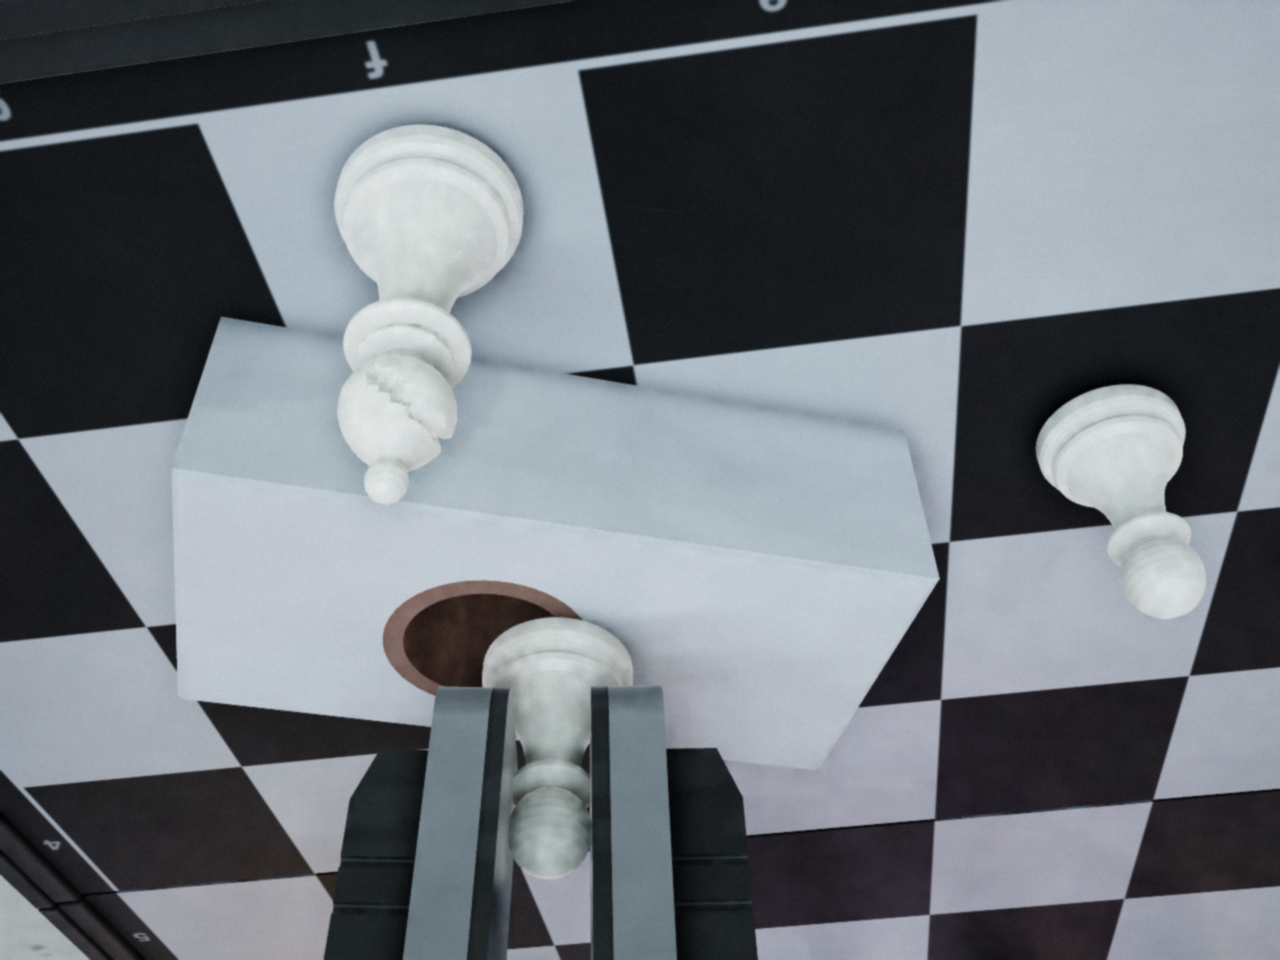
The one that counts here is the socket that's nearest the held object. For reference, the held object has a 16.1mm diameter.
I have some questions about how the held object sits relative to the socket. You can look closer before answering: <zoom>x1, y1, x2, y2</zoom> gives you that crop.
<zoom>300, 380, 880, 960</zoom>
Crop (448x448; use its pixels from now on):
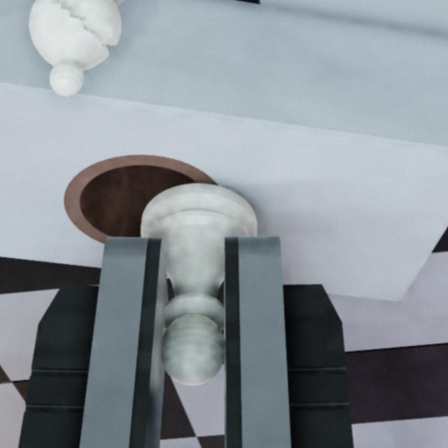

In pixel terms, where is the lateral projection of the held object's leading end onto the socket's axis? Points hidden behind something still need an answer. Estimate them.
(144, 210)

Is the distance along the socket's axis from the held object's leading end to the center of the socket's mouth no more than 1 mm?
yes

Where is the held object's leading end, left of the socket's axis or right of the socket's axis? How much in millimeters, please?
7.7 mm right

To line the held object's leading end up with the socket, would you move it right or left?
left

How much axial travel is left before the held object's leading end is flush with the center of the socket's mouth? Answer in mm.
0.8 mm

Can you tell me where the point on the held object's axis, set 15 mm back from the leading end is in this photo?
(195, 306)

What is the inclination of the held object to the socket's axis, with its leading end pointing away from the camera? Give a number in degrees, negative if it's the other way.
7

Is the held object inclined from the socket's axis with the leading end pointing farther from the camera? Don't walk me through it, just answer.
yes

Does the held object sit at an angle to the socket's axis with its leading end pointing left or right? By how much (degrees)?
1° right

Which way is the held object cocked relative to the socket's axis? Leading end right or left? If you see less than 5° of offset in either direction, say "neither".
neither

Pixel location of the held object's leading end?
(199, 220)

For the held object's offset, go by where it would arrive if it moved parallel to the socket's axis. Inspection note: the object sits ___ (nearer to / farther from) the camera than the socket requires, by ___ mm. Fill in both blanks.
Farther from, 1.8 mm

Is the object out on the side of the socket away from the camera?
Yes

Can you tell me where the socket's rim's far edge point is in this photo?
(144, 243)

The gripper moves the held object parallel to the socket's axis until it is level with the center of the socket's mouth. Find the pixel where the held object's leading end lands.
(199, 215)

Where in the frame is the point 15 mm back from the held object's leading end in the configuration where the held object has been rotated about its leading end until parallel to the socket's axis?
(196, 314)
